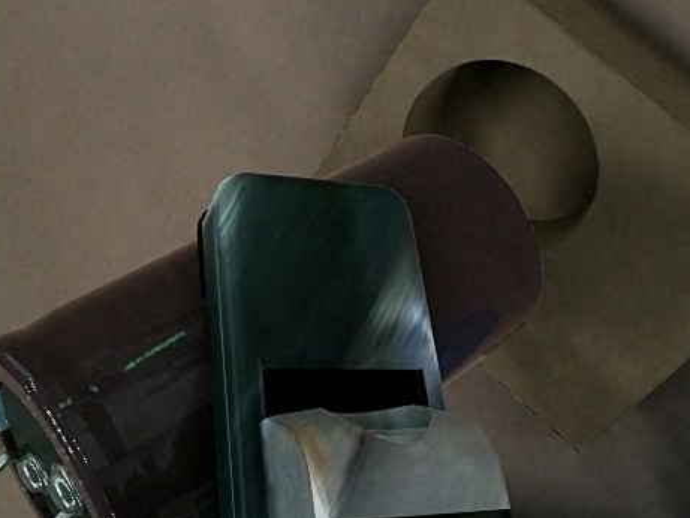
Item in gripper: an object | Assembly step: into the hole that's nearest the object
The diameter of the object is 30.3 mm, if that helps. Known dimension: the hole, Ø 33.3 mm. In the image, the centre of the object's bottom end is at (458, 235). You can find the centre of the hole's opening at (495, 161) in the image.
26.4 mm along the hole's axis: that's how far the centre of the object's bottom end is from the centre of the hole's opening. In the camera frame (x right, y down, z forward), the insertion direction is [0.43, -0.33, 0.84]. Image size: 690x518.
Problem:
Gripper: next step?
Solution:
Swing the object's tail end 21.0 degrees right and 7.9 degrees up in the image, pivoting on its leading end. Move the object 4.1 mm left and 1.5 mm up in the image. Then push it straight in.
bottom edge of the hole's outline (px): (491, 255)
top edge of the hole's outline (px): (499, 60)
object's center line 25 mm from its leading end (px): (318, 319)
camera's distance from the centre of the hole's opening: 15.2 cm
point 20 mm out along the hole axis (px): (448, 204)
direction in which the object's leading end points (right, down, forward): [0.72, -0.38, 0.58]
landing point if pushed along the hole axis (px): (519, 174)
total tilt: 22.6 degrees
